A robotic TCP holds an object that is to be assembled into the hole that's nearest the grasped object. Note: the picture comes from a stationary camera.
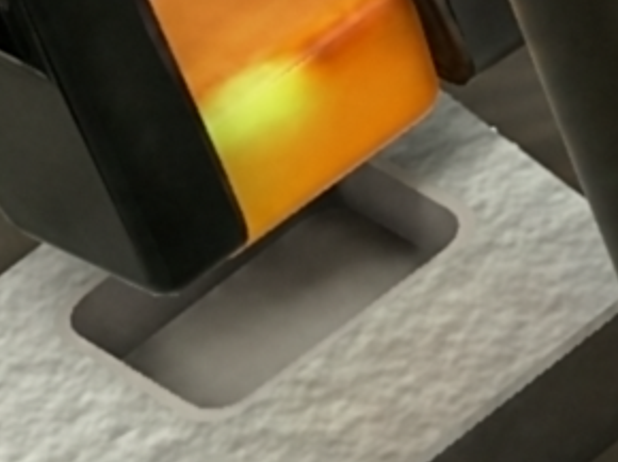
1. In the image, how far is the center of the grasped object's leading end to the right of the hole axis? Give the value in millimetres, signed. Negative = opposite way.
3.3
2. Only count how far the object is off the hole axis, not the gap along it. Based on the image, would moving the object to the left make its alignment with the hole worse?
No
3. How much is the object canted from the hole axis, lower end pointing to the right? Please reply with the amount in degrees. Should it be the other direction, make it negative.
1
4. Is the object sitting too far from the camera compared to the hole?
Yes
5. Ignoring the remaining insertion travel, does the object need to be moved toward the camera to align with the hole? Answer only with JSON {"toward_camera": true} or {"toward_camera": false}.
{"toward_camera": true}
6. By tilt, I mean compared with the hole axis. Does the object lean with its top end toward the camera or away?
away
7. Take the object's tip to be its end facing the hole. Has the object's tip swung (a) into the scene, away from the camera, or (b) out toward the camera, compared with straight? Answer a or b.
b
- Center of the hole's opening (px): (263, 272)
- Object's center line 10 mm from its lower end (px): (220, 52)
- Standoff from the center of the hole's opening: 7.4 mm
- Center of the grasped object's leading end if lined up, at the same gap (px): (232, 199)
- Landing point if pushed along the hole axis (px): (296, 229)
